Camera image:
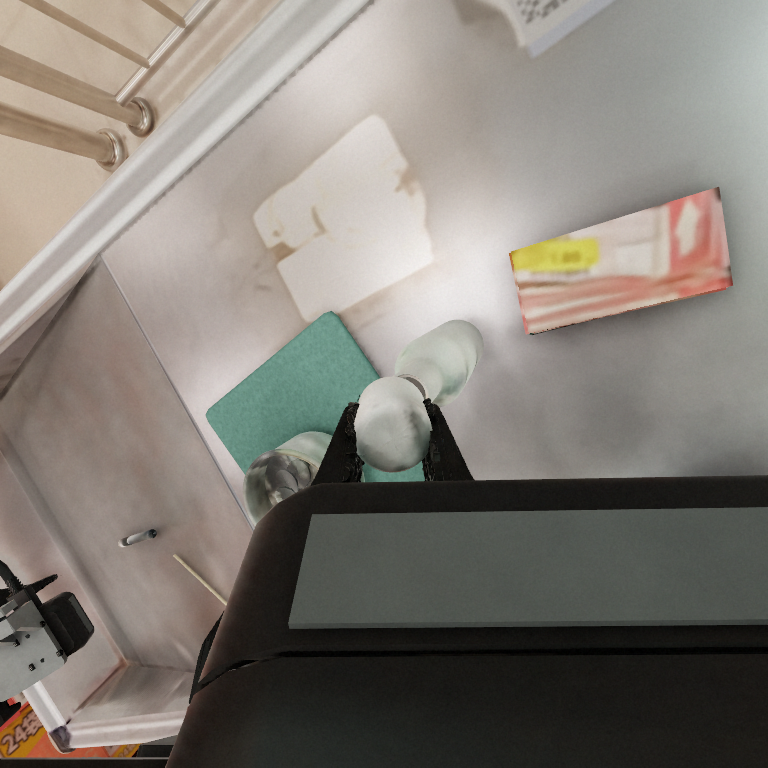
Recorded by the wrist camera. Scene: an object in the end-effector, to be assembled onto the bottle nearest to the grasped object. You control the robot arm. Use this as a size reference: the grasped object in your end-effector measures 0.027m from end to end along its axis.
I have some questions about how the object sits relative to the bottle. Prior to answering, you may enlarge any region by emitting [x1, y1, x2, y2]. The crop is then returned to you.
[310, 350, 460, 500]
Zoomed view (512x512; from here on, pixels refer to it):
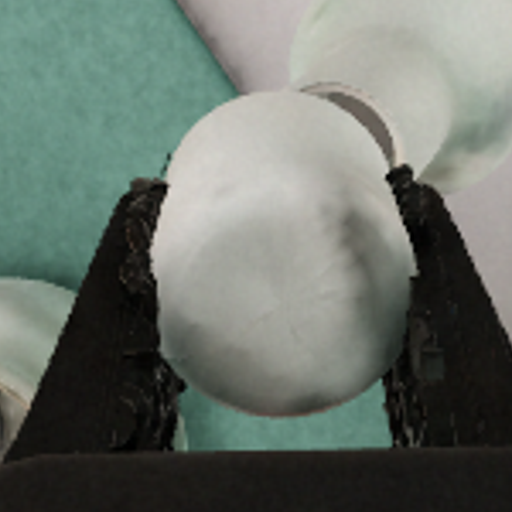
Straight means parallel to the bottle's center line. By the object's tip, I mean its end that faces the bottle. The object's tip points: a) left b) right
a
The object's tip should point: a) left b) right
b
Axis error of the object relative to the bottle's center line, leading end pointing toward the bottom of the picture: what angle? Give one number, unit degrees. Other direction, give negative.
0
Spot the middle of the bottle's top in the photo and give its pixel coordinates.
[332, 154]
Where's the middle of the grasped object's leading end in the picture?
[278, 202]
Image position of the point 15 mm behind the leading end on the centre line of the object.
[279, 254]
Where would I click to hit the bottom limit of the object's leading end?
[278, 310]
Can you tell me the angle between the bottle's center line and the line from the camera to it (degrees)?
22°
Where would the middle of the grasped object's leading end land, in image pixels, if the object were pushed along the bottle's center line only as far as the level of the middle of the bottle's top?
[331, 150]
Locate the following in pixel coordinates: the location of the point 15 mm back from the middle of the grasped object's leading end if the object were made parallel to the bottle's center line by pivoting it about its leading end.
[229, 251]
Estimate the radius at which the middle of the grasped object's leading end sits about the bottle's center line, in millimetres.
0 mm
